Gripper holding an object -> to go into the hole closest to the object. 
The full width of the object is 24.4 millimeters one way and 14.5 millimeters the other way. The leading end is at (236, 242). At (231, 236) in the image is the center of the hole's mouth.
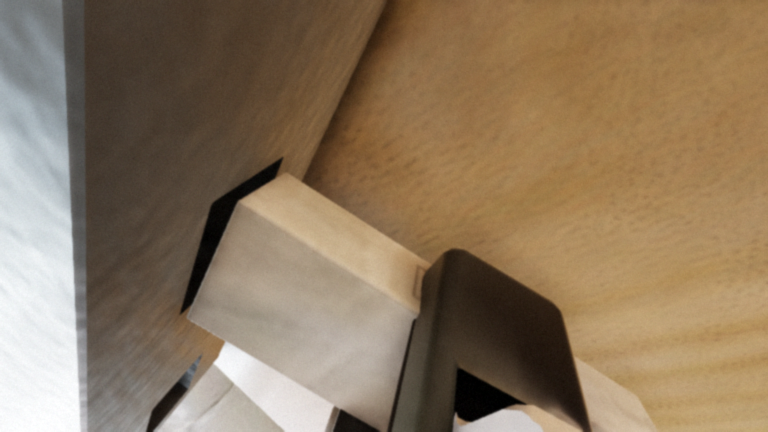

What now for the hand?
Turn the object 9° counterclockwise, as seen from its tail end. Then push it straight in.

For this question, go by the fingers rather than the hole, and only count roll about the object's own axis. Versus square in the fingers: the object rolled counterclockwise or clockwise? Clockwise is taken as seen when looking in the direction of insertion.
clockwise

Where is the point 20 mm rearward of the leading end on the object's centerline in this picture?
(341, 306)

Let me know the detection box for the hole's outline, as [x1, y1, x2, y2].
[179, 155, 284, 316]

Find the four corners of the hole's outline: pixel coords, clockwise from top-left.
(211, 203), (284, 155), (242, 256), (179, 316)

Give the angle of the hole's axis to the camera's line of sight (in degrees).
75

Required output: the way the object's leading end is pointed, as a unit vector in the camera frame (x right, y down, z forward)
[-0.84, -0.54, -0.07]

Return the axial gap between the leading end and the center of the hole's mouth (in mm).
1.5

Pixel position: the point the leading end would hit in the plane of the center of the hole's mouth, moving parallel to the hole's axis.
(229, 237)
